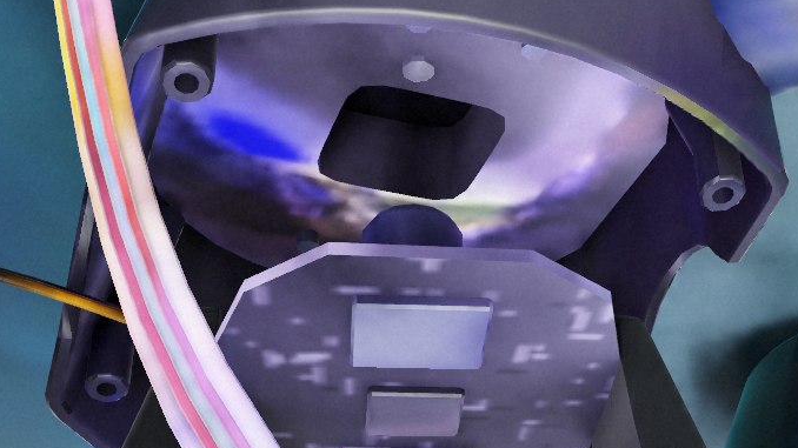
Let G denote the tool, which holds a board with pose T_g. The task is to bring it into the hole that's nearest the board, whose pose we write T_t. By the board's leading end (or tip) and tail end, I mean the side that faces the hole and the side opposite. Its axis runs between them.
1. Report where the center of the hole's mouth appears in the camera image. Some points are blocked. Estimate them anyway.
(409, 145)

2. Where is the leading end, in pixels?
(411, 228)

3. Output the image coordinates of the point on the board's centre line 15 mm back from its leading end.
(412, 338)

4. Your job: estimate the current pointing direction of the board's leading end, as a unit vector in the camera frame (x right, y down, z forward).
[-0.02, -0.84, 0.55]

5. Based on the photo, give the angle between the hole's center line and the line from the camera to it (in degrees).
52

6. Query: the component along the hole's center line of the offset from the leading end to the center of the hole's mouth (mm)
16.0

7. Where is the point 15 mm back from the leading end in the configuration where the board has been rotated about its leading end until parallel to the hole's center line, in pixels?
(412, 338)

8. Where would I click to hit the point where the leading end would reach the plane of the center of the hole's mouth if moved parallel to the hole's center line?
(410, 122)

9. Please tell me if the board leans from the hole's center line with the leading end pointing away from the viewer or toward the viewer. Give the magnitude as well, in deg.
0°

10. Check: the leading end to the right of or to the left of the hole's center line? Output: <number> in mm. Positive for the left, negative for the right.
-0.2

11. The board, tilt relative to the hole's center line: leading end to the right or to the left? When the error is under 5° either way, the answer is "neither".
neither

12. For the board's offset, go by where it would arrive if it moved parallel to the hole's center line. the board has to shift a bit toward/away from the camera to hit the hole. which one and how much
away, 4.9 mm
